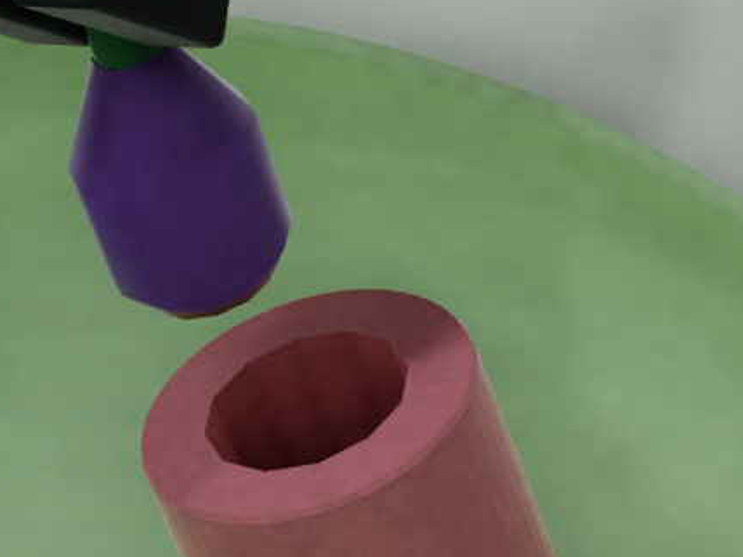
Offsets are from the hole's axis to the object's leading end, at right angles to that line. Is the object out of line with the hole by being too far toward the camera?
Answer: No
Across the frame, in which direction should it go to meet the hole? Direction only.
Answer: right
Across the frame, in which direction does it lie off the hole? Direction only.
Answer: left
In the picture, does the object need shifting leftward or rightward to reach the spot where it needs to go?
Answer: It needs shifting rightward.
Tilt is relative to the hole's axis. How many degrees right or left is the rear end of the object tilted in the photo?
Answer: 2° right.
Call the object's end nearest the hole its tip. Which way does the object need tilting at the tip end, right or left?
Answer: Right
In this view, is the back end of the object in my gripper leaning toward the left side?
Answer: No
